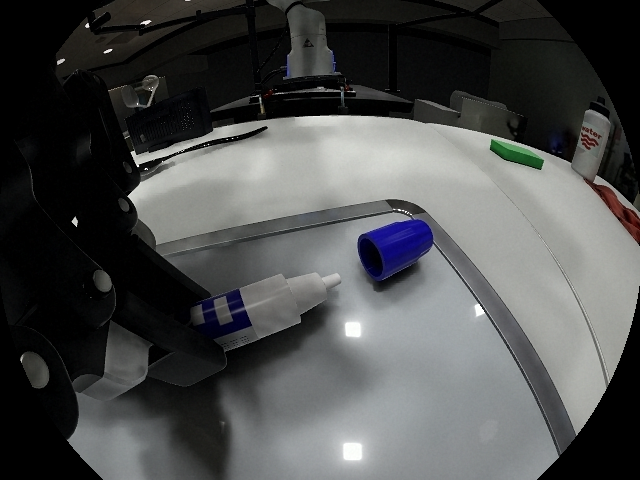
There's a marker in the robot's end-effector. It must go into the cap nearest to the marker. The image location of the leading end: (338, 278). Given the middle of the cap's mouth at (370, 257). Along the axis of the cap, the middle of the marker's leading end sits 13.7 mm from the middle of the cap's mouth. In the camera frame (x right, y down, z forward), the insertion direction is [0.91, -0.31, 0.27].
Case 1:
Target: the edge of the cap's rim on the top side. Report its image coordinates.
(362, 239)
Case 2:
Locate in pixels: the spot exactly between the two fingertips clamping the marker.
(200, 338)
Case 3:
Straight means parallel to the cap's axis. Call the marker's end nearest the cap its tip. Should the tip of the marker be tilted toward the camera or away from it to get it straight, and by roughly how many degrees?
Toward the camera, 4°
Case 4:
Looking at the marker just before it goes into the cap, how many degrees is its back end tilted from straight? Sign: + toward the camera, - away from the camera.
+4°
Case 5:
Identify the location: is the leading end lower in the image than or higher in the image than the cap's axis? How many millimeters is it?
lower, 2.4 mm
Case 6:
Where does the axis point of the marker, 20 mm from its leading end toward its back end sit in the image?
(285, 299)
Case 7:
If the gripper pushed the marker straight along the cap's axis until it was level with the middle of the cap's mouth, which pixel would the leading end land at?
(370, 264)
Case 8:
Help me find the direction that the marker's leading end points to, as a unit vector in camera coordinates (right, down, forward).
[0.89, -0.30, 0.34]
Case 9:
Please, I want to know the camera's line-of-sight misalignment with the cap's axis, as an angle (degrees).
64 degrees
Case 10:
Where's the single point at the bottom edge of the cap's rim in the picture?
(378, 276)
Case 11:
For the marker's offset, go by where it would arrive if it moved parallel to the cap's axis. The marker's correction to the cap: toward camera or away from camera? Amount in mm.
Toward camera, 2.0 mm.
